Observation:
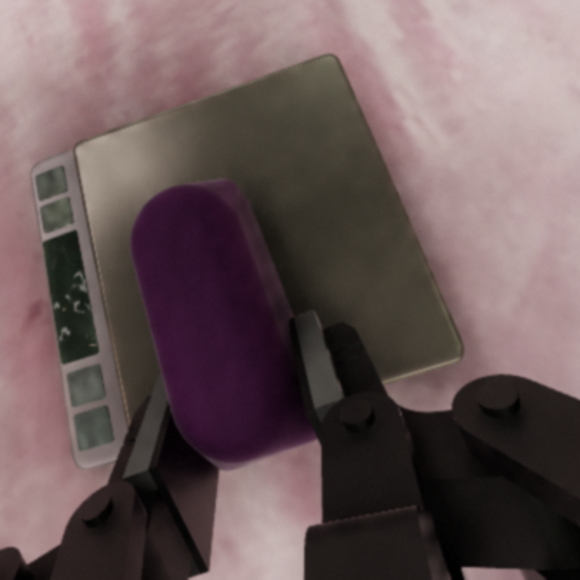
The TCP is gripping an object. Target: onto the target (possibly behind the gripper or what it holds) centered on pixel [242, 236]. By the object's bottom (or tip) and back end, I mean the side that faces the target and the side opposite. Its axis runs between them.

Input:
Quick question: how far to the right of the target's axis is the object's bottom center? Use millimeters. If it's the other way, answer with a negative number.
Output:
-0.4

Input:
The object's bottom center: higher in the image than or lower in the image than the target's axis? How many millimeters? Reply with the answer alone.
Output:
21.9 mm lower

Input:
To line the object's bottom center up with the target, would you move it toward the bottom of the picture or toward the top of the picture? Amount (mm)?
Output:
21.9 mm up

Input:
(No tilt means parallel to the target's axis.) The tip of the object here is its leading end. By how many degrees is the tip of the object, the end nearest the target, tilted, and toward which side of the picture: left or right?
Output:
4° to the right

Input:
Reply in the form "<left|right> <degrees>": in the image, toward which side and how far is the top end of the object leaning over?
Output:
left 4

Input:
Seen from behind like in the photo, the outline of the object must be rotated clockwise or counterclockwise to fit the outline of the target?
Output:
clockwise

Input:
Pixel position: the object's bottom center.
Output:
[239, 312]

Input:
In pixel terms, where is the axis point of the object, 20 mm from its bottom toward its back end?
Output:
[221, 311]

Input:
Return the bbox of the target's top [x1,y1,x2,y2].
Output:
[68, 47, 475, 463]

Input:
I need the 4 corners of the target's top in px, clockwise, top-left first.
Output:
[68, 142], [336, 47], [475, 363], [129, 463]

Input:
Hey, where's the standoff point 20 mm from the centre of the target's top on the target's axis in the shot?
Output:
[231, 224]

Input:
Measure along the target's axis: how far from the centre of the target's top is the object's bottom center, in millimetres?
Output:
Can't tell exactly when looking along the axis: roughly 3 to 18 mm. A look from the side would help.

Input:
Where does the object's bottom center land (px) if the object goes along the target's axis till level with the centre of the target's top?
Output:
[242, 313]
